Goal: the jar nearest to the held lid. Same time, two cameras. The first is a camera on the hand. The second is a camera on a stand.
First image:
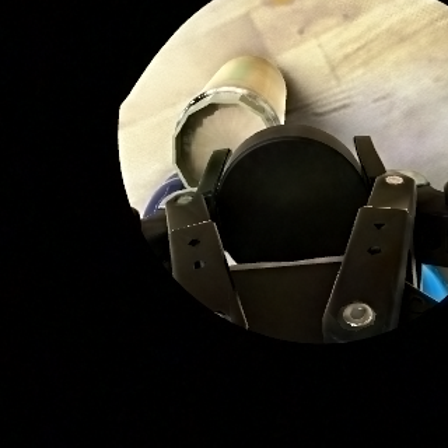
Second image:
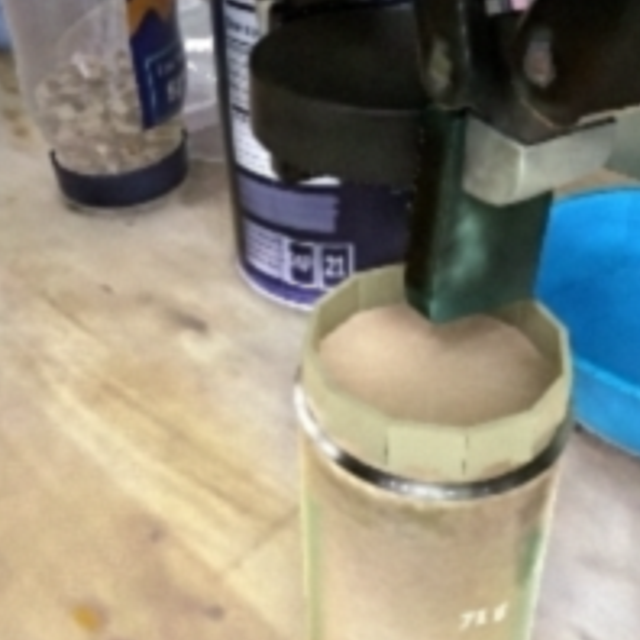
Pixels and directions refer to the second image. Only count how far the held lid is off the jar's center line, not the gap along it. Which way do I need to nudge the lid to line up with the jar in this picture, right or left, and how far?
Right, 10 mm
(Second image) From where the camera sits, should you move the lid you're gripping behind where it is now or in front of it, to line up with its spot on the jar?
In front
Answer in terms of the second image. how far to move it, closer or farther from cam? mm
closer, 27 mm
